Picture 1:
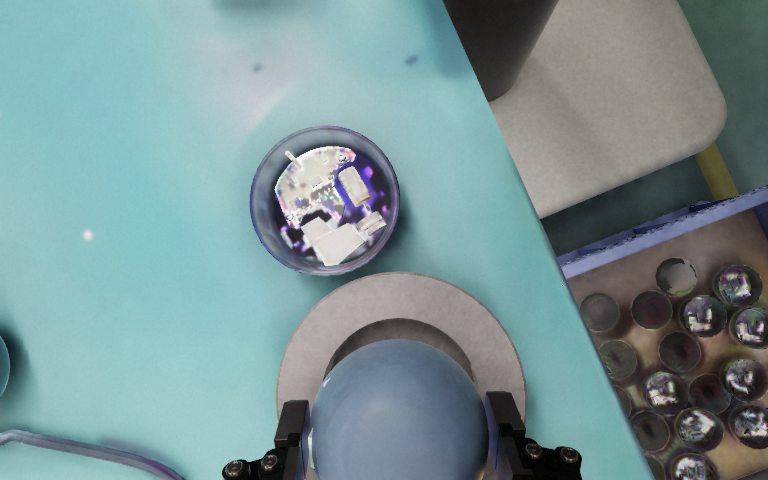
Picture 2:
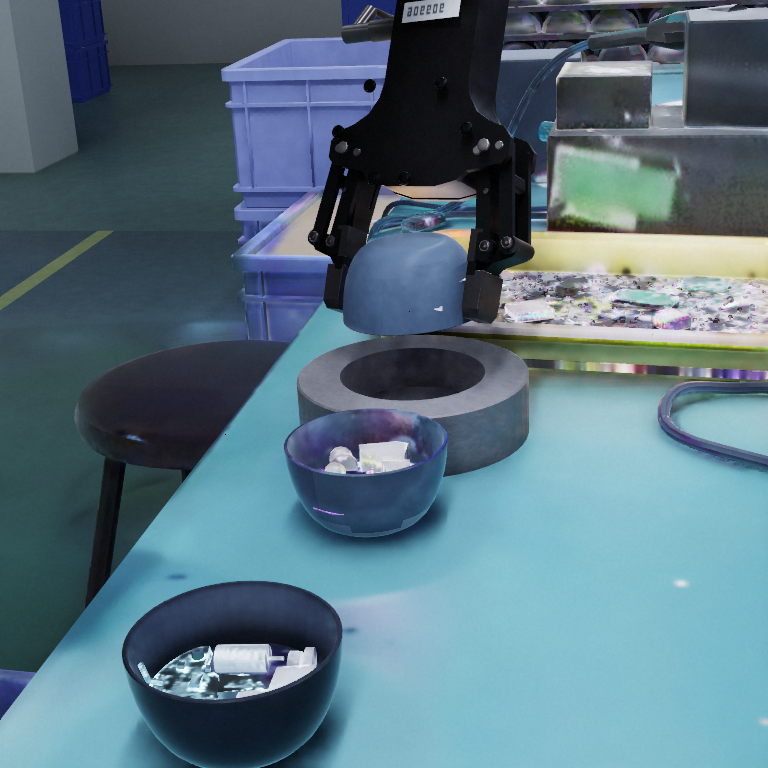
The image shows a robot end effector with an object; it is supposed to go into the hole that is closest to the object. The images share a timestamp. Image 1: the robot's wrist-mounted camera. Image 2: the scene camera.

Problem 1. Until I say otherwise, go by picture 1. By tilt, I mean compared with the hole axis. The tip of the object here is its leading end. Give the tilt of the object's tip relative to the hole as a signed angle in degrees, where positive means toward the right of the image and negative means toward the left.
-4°

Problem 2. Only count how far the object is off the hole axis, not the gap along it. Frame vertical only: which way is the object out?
Toward the bottom

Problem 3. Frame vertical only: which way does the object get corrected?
Toward the top
